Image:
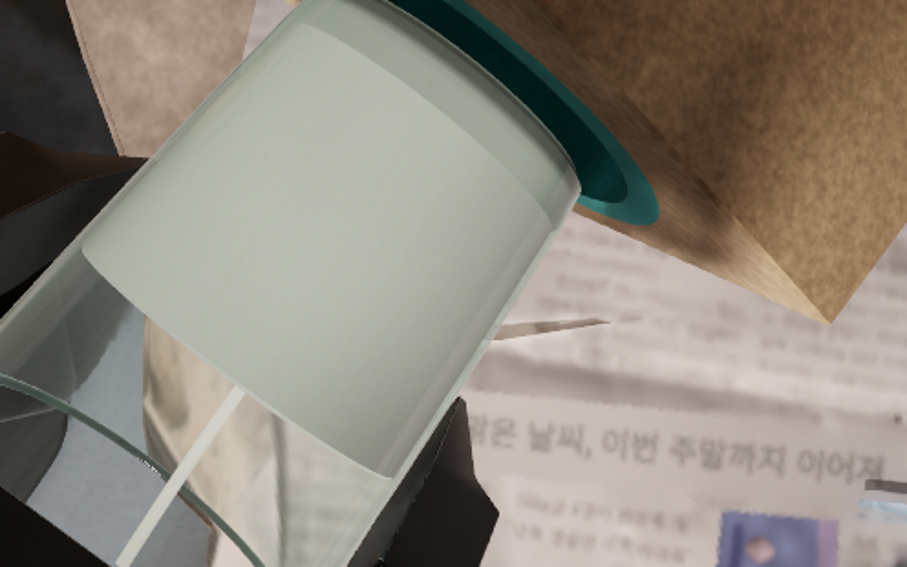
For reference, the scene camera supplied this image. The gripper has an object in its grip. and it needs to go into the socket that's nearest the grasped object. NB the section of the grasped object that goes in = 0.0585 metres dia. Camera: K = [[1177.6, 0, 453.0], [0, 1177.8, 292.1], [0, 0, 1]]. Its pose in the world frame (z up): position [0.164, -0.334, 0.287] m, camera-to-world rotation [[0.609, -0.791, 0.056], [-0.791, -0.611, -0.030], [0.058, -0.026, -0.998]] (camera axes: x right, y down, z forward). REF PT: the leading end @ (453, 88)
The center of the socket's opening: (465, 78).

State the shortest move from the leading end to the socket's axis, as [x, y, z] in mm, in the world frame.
[0.0, -0.7, 2.7]
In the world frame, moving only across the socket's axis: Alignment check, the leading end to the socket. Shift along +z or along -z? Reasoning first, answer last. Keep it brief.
Move right ≈ 0.5 mm, along [0.00, -1.00, -0.07]
Move to the far side ≈ -2.8 mm, along [0.00, 0.07, -1.00]
z: 0.5 × -0.07 + -2.8 × -1.0 = 2.8 mm
Final answer: +z
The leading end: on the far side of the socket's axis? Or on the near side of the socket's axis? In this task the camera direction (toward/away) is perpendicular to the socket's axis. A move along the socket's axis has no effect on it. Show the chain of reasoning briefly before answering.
Leading end at (453, 88), socket at (465, 78)
Gap along the axis ≈ 1.8 mm
Pushed straight in, it lands at (460, 79)
Its miss has a component of 3.5 px to the far side
Scale that way ≈ 1.27 px/mm
Offset = 3.5 / 1.27 = 2.8 mm
Final answer: Far side
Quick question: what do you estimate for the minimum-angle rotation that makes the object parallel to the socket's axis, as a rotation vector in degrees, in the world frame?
[0, 0, 0]
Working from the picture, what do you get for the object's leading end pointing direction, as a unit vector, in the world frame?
[1.00, 0.00, -0.01]
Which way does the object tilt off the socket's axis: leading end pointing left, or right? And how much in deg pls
0 degrees
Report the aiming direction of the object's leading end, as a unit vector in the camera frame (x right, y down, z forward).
[0.61, -0.79, 0.06]
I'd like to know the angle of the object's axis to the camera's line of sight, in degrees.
79
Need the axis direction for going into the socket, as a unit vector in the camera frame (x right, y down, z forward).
[0.61, -0.79, 0.06]
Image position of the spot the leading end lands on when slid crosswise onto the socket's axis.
(457, 87)
